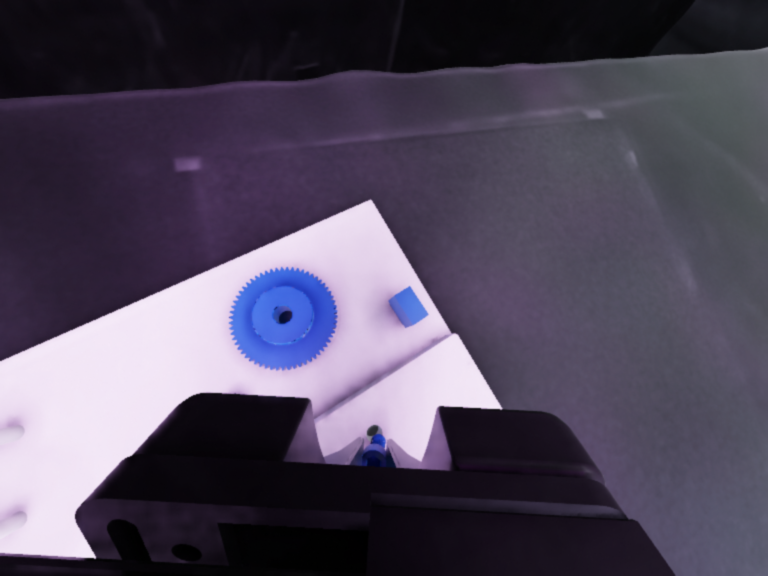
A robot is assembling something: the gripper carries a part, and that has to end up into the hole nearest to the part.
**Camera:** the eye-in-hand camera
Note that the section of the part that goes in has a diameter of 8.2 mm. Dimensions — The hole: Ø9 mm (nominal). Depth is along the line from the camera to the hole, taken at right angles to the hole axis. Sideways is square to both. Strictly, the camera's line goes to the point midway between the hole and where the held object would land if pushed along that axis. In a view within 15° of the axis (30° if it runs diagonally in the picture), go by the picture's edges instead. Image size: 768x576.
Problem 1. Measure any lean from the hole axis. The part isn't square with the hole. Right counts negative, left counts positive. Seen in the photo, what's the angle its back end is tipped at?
16°
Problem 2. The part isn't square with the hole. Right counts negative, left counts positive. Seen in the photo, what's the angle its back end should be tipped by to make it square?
-16°
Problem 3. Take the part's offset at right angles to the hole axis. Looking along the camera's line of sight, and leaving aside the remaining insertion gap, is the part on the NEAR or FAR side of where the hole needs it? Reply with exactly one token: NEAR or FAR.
FAR
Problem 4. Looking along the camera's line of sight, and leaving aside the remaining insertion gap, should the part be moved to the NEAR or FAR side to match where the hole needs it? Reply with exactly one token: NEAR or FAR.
NEAR
